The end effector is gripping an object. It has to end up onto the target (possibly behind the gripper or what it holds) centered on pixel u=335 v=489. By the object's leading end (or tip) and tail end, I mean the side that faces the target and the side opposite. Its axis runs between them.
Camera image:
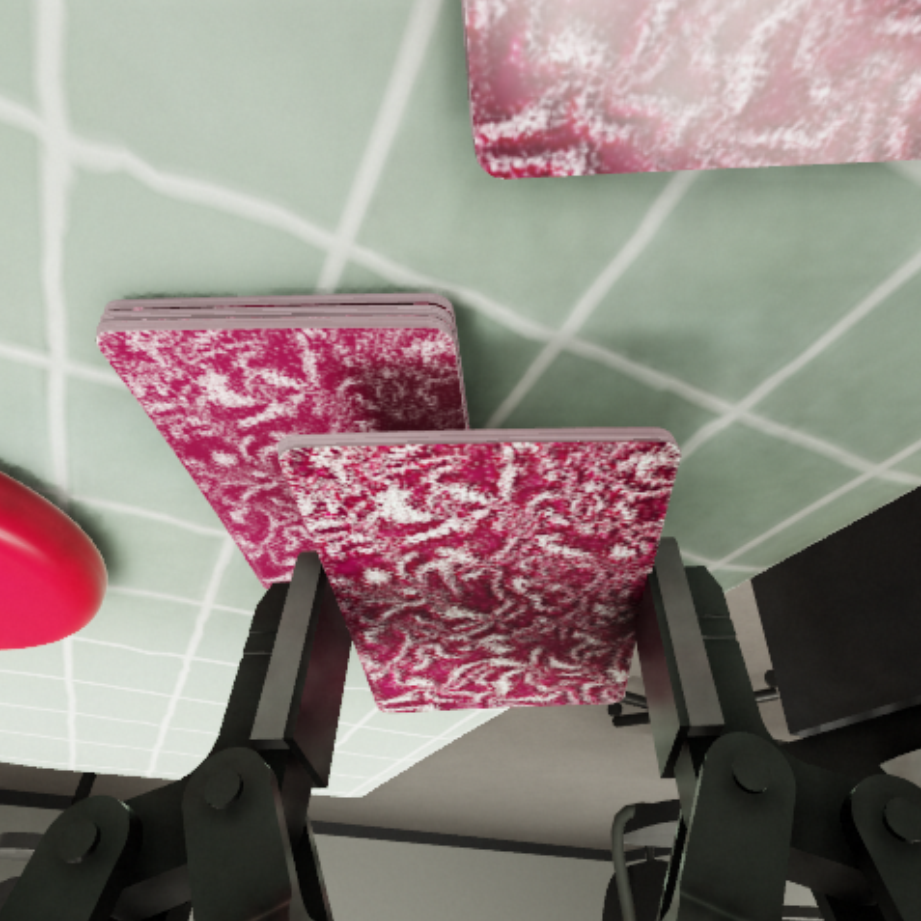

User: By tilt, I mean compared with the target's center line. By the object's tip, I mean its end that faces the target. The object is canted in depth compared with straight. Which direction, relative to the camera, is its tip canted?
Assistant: Away from the camera

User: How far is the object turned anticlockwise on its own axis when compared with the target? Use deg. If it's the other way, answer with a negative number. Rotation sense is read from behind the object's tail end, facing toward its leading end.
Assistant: 0

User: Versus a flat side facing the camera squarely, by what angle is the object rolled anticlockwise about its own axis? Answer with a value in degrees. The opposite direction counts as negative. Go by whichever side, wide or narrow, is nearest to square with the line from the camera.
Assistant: 3
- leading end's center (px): x=489, y=592
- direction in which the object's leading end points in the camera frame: [0.00, -0.72, 0.70]

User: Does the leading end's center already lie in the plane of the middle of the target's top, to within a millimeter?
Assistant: no
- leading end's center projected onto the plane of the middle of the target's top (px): x=491, y=501
